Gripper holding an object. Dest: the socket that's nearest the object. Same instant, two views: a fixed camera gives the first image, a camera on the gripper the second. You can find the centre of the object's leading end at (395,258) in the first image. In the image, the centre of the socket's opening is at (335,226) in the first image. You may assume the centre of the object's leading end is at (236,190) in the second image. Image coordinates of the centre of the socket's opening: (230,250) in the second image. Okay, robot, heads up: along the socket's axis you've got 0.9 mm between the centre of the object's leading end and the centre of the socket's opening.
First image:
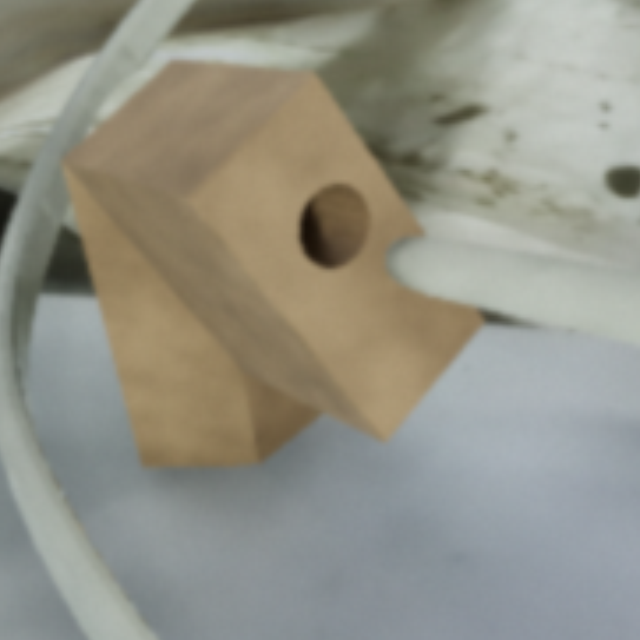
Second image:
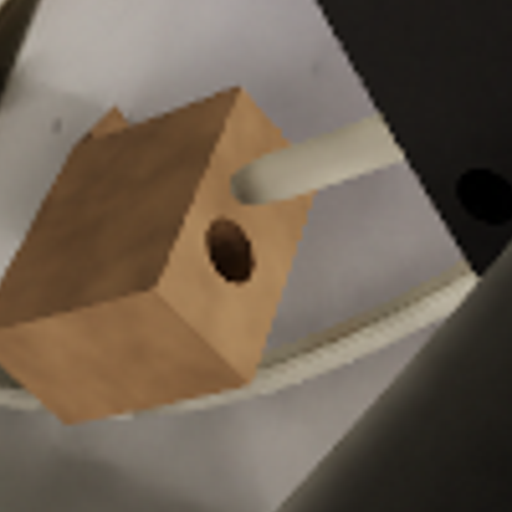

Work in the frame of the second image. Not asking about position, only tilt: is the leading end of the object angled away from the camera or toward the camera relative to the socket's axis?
away
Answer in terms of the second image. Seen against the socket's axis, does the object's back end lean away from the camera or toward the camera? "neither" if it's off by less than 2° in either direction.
toward
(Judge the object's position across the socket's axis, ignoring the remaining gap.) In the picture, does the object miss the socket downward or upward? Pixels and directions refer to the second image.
It misses upward in the picture.
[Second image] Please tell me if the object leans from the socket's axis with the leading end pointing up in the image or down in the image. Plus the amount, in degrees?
0°
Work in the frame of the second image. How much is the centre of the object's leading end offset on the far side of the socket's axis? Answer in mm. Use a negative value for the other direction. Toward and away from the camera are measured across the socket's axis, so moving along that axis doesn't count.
5.4
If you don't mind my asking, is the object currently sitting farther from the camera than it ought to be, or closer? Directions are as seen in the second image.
farther
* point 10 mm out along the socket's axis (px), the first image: (384,239)
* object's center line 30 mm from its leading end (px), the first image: (564,292)
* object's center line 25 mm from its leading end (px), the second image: (368,144)
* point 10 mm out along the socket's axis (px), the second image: (284,234)
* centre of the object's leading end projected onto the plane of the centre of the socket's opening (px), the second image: (231,191)
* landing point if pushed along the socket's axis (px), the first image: (391,256)
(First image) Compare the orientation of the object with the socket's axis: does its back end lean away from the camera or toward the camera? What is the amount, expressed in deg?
toward, 2°
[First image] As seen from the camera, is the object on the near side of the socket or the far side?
far
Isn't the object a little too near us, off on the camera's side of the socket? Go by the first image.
No
